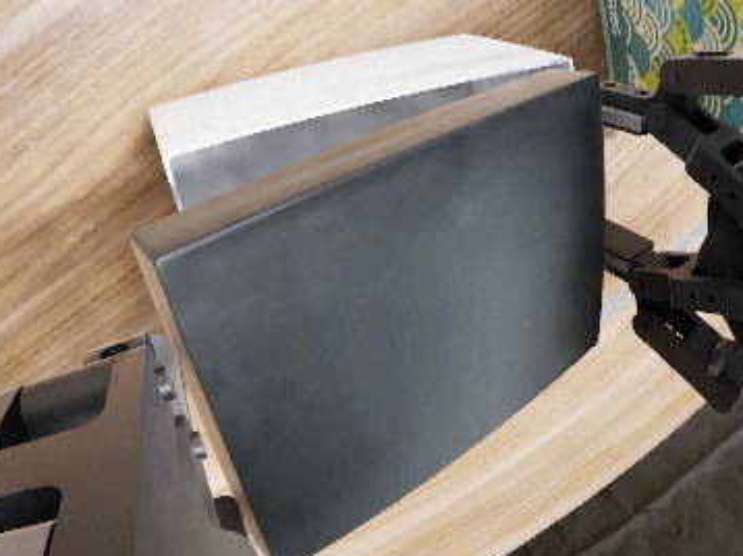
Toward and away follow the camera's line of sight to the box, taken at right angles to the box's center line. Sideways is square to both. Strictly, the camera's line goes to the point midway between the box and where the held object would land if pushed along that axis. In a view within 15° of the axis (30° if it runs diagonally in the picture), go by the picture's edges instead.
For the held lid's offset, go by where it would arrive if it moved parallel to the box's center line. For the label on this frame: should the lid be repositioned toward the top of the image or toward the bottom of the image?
Top
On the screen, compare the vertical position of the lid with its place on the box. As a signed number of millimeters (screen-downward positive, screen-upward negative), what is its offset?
+12 mm
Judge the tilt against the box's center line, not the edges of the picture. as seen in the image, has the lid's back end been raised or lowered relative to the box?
it's been raised.
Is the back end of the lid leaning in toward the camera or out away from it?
away
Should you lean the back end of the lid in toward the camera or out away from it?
toward
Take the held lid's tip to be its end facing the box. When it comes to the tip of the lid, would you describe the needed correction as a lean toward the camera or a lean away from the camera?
Away
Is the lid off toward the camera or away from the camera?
toward the camera
